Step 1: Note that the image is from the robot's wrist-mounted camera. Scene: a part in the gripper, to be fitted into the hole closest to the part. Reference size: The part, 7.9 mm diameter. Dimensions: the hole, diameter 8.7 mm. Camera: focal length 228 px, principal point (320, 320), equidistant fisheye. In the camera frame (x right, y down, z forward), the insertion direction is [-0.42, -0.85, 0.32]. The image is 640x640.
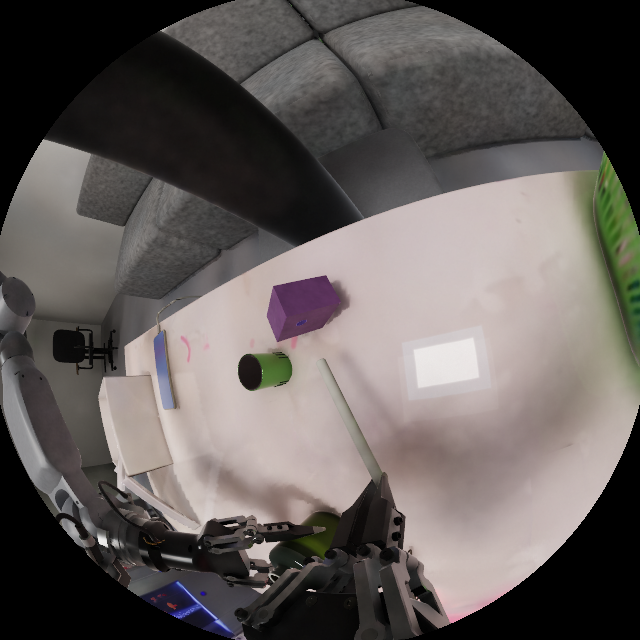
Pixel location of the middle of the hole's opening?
(301, 322)
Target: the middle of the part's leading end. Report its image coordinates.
(320, 360)
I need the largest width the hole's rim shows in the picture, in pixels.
11 px
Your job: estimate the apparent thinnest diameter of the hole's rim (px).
4 px
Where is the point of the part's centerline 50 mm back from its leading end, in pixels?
(350, 421)
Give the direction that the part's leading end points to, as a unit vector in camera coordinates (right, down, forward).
[-0.40, -0.77, 0.49]
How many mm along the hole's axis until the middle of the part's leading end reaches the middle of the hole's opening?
34.2 mm
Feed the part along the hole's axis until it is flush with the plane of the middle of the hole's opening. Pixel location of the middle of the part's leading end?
(301, 321)
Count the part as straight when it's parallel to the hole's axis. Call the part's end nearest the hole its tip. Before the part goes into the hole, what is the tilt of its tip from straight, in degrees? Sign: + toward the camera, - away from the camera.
-11.0°
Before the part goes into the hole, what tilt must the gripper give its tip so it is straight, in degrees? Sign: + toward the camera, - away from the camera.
+11.0°
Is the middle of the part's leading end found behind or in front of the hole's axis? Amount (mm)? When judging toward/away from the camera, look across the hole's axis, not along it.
Unclear from this view: somewhere between 8.0 mm in front and 2.0 mm behind. A closer look or another angle would help.
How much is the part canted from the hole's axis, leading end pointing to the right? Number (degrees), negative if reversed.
0.0
